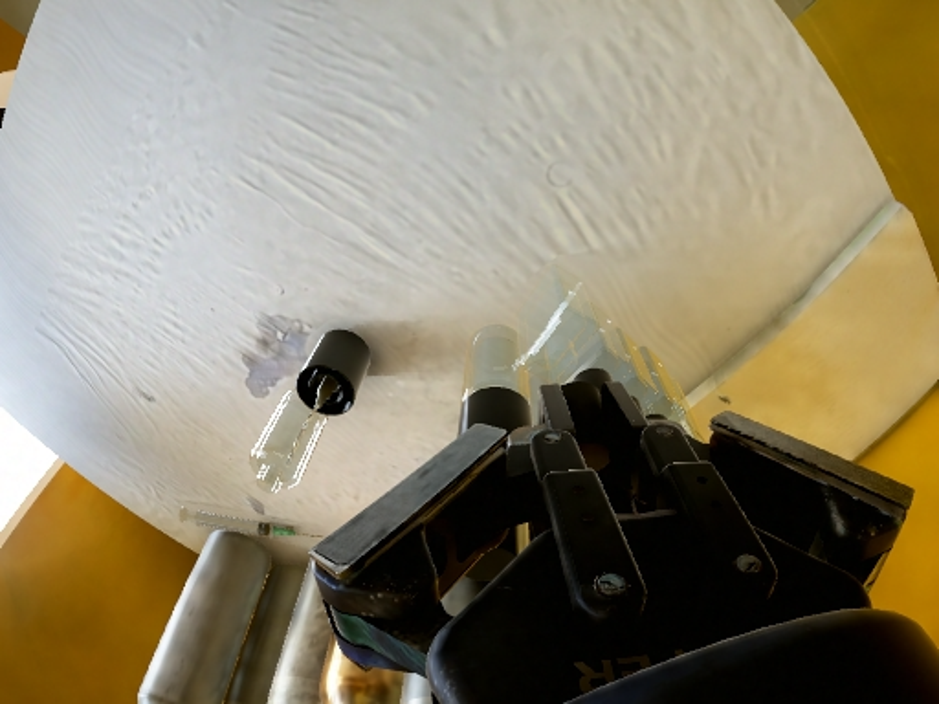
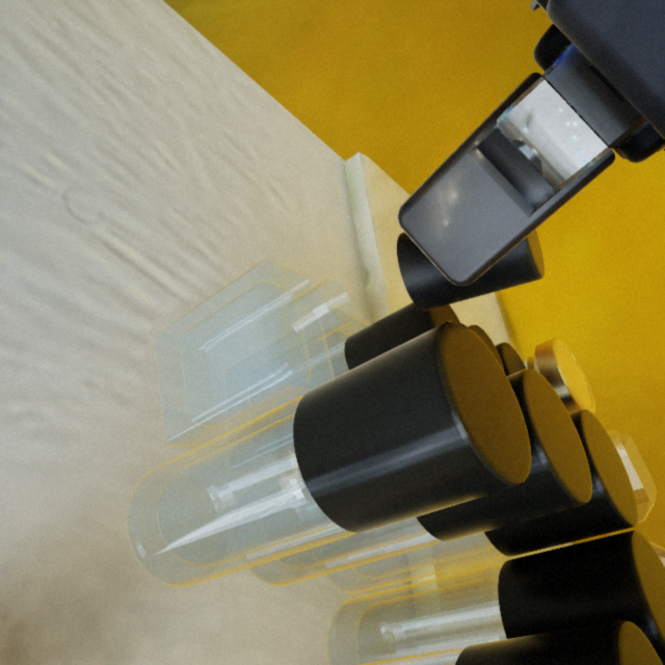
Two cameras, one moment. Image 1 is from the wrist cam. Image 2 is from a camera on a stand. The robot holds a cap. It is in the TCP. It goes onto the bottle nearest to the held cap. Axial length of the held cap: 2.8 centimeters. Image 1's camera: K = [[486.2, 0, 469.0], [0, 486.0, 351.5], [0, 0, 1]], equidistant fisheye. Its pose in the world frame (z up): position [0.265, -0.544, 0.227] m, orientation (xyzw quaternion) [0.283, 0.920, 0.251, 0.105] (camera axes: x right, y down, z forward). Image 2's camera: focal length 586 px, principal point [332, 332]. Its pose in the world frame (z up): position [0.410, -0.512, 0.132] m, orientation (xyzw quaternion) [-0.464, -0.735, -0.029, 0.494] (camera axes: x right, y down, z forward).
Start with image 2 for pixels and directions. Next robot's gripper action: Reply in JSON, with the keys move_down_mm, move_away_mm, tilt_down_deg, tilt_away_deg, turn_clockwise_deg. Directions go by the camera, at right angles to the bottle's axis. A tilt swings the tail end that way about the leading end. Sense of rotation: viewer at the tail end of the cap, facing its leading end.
{"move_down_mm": -3.1, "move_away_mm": -2.9, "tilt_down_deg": -12, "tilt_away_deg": -2, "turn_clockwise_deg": 0}
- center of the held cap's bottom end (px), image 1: [574, 399]
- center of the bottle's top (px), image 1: [562, 362]
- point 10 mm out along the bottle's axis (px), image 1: [564, 376]
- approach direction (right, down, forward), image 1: [0.05, -0.52, 0.85]
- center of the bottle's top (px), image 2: [338, 301]
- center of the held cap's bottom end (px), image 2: [414, 271]
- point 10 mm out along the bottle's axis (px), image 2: [369, 282]
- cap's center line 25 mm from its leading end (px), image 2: [520, 238]
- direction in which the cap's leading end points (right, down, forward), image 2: [-0.85, 0.24, 0.47]
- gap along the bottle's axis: 20.3 mm
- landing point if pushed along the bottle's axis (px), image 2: [348, 309]
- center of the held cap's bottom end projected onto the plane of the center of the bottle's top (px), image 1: [568, 369]
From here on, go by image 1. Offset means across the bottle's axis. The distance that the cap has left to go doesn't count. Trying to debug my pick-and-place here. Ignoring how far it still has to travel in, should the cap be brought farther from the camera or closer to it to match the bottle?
Closer
